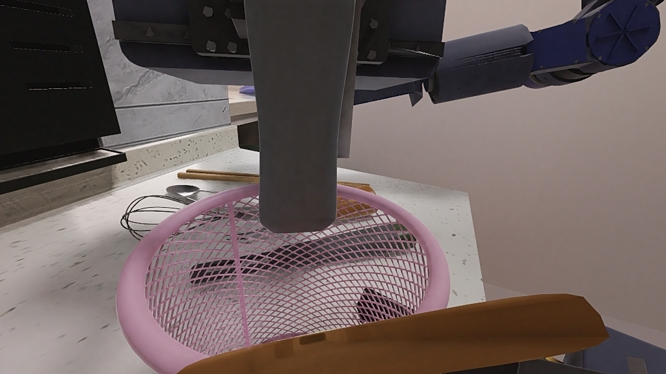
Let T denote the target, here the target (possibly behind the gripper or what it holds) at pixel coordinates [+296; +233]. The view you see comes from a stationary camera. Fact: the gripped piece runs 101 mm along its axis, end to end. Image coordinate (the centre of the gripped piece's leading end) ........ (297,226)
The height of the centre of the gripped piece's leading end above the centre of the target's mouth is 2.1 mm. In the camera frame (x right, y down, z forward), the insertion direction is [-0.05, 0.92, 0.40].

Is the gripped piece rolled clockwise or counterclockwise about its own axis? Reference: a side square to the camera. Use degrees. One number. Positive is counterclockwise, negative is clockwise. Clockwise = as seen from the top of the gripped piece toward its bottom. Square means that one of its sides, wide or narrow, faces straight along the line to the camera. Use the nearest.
+4
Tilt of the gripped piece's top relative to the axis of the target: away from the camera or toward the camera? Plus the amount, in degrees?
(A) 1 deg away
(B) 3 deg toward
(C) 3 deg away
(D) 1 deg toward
C
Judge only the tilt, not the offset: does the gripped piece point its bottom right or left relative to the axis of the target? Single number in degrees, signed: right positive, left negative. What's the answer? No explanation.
-1
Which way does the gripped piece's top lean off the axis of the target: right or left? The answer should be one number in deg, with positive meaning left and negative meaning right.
-1
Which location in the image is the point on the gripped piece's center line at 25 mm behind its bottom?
(298,143)
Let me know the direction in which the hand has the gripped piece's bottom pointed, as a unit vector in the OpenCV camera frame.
[-0.06, 0.93, 0.35]
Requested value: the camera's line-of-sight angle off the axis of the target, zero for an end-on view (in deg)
57
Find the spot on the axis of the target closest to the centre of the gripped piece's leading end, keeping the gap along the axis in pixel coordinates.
(296,227)
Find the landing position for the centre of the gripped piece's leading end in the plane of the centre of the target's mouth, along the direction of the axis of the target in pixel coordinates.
(297,232)
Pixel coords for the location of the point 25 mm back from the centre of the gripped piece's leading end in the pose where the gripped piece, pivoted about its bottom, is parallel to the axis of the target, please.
(297,144)
